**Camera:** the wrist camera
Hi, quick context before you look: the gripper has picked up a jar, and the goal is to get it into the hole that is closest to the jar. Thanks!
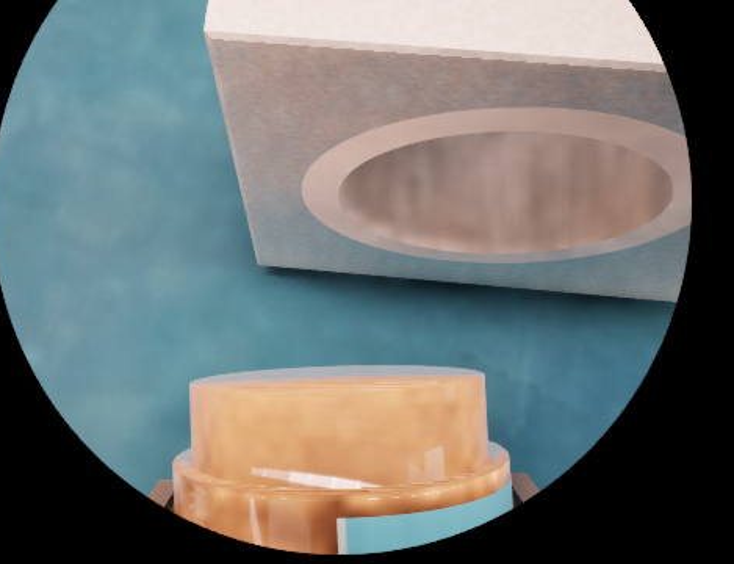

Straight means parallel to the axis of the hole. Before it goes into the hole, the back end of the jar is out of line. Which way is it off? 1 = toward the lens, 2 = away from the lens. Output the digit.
2

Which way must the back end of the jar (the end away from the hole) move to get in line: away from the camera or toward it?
Toward it

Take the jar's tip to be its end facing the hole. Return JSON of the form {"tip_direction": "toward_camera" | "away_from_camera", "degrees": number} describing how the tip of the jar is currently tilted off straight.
{"tip_direction": "toward_camera", "degrees": 13}

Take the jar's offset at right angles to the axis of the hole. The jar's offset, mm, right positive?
-33 mm

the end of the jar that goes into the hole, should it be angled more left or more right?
right

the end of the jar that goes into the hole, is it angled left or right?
left
